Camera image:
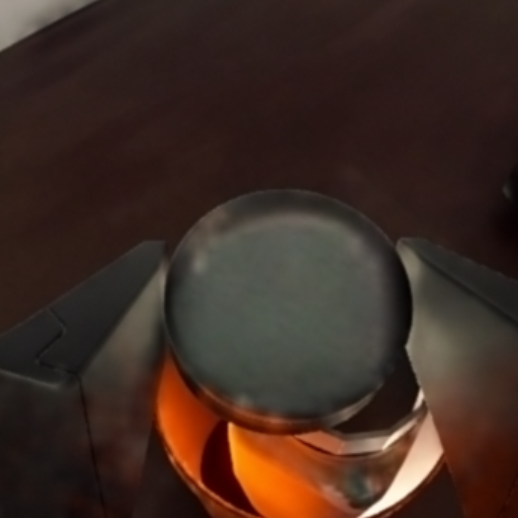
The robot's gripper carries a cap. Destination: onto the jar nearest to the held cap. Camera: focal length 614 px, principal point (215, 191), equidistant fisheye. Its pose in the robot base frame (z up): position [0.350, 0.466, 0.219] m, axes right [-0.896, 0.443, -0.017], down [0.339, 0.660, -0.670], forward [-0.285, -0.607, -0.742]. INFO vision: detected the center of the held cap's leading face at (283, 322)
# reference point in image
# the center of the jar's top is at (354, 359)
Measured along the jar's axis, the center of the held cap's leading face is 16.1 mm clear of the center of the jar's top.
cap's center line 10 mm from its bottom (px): (289, 300)
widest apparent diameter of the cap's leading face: 231 px
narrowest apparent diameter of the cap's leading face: 212 px
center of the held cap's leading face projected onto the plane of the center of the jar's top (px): (277, 361)
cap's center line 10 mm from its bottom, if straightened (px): (288, 292)
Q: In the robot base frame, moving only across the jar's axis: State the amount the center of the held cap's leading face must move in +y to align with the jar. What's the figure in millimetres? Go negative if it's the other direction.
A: 7.2
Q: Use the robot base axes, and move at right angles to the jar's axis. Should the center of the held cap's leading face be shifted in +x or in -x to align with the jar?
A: -x
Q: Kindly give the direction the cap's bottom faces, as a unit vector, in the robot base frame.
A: [-0.05, -0.14, -0.99]
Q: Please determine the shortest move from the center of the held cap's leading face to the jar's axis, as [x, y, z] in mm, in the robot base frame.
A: [-14.1, 7.2, 0.0]
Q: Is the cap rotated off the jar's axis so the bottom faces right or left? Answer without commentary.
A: left
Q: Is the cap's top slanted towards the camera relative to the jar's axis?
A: yes
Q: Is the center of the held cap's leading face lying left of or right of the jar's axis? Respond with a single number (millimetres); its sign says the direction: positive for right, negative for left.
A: -15.1
